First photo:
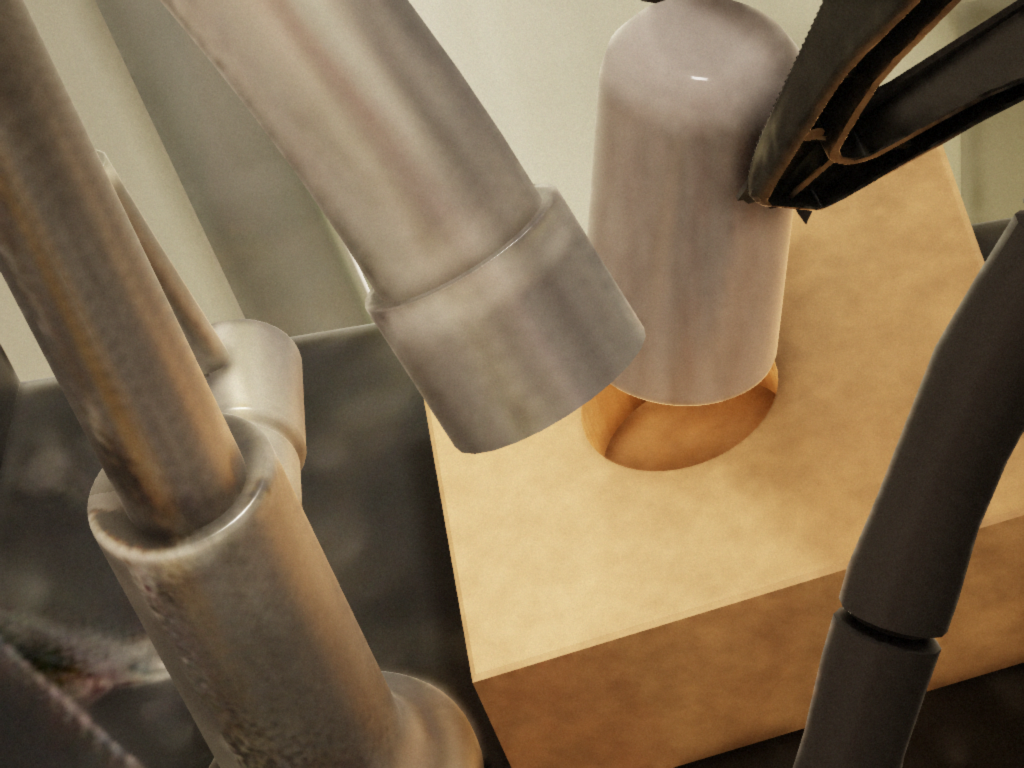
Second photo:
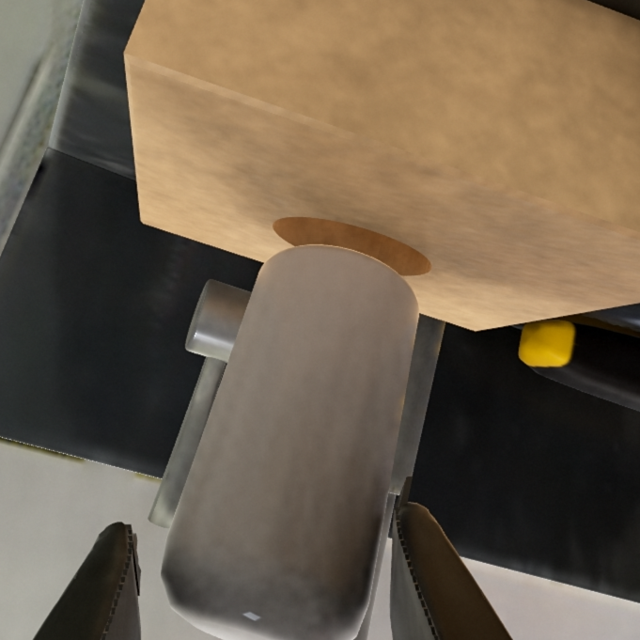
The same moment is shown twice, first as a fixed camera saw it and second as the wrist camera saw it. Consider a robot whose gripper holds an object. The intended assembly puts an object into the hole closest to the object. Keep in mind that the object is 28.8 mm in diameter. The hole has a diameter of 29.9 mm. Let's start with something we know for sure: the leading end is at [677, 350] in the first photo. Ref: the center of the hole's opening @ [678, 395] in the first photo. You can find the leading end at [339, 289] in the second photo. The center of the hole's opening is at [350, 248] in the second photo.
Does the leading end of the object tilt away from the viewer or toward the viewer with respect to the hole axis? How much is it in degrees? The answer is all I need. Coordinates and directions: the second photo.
20 deg away

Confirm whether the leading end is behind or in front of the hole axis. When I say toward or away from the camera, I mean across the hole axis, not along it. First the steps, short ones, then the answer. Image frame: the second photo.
The second photo: leading end at [339, 289], hole at [350, 248]
The first photo: leading end at [677, 350], hole at [678, 395]
Let g be the gap along the axis, d the offset away from the second photo's camera, and s the offset to the right in the second photo
s ≈ -0.1 mm
In the second photo it looks 7.5 mm out along the axis: 0.97 g + 0.25 d = 7.5
In the first photo it looks 2.1 mm across the axis (right is positive): -0.99 d + 0.13 s = 2.1
Solving: g = 8.3 mm, d = -2.1 mm
Final answer: in front

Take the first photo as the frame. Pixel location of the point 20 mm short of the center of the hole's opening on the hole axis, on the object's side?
[643, 300]

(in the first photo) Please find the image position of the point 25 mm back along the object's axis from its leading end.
[690, 210]

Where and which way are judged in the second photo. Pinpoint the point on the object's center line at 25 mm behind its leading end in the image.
[304, 423]

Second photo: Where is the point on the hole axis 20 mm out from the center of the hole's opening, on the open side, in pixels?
[321, 355]

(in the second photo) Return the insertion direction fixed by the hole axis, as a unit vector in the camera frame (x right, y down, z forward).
[0.27, -0.91, 0.31]

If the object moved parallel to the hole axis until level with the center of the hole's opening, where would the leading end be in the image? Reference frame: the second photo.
[351, 245]

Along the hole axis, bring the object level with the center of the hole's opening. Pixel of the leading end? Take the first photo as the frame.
[691, 389]

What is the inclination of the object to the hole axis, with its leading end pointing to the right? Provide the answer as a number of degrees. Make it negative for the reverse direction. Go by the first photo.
-20

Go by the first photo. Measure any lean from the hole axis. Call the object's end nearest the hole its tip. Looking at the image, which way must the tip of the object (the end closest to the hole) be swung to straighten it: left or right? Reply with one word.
right
